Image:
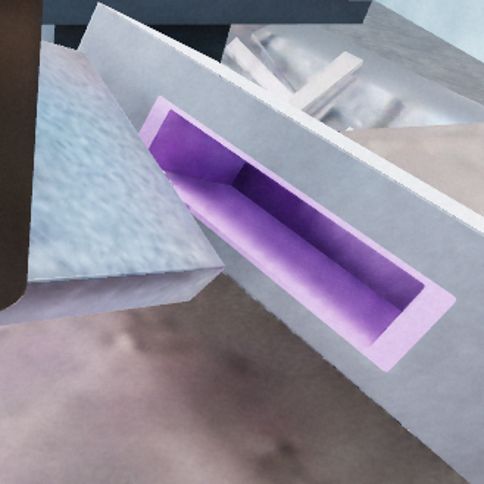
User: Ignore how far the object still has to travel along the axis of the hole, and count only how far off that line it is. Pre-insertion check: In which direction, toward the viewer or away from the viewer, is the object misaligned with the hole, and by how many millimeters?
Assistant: Away from the viewer, 16.9 mm
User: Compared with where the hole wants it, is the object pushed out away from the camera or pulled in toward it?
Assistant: Pushed out
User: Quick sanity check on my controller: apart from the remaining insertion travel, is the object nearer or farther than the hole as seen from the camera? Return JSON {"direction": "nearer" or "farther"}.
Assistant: {"direction": "farther"}
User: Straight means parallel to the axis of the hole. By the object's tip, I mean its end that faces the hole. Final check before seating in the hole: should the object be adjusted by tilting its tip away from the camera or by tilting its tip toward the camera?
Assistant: It should be adjusted by tilting its tip 2.3° away from the camera.
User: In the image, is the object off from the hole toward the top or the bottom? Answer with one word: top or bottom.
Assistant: top
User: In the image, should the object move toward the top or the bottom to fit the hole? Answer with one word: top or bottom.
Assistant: bottom
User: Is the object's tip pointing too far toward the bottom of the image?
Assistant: No
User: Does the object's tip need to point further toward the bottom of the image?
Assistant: Yes
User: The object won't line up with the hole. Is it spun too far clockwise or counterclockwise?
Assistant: It's spun 15.1° too far clockwise.
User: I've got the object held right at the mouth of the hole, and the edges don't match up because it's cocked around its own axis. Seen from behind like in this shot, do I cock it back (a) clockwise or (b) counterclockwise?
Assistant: b
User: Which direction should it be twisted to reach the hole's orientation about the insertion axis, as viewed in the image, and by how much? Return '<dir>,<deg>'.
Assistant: counterclockwise,15.1
